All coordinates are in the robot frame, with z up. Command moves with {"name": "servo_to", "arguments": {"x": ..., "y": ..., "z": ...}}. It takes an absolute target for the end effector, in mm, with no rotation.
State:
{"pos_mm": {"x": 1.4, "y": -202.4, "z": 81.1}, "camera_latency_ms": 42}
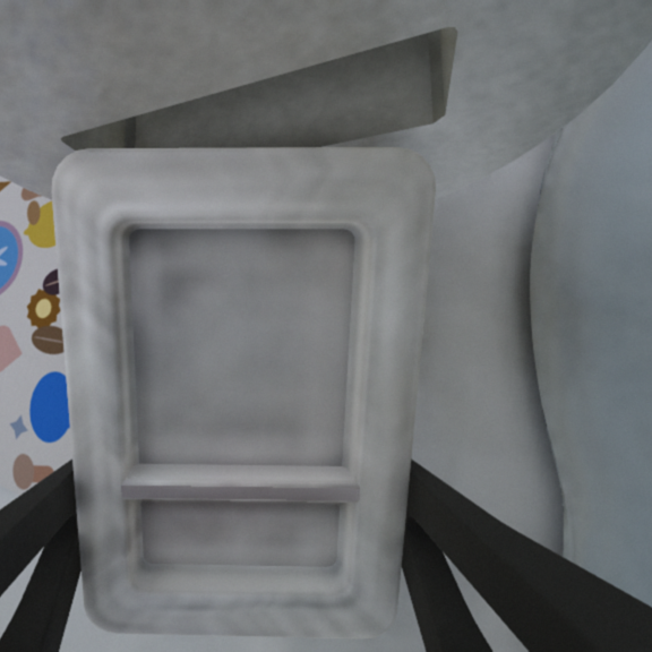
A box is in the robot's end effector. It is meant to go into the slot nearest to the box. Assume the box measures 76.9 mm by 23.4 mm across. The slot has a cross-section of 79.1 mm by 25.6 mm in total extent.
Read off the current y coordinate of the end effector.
-202.4 mm
